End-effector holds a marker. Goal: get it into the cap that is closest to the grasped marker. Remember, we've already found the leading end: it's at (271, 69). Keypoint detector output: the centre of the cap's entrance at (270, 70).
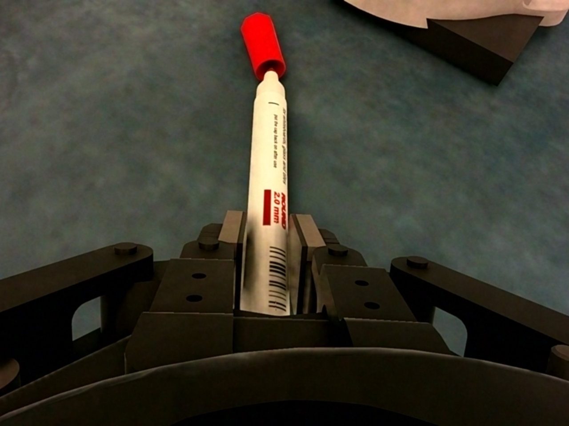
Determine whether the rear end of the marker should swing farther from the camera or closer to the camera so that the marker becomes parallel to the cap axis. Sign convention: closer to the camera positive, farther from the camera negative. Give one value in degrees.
-12
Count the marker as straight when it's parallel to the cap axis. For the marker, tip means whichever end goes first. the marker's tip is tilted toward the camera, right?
no
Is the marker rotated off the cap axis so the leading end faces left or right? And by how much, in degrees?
Right, 11 degrees
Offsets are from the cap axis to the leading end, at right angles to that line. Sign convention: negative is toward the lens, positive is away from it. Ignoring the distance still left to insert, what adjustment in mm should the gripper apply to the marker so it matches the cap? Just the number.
2.3
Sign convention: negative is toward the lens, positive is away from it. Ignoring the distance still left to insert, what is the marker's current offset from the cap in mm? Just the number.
-2.3
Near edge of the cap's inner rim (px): (267, 60)
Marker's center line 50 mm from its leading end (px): (269, 141)
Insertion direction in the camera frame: [-0.23, -0.86, 0.45]
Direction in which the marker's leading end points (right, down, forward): [0.00, -0.80, 0.61]
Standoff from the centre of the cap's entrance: 1.5 mm
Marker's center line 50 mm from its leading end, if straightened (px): (296, 152)
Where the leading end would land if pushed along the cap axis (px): (270, 66)
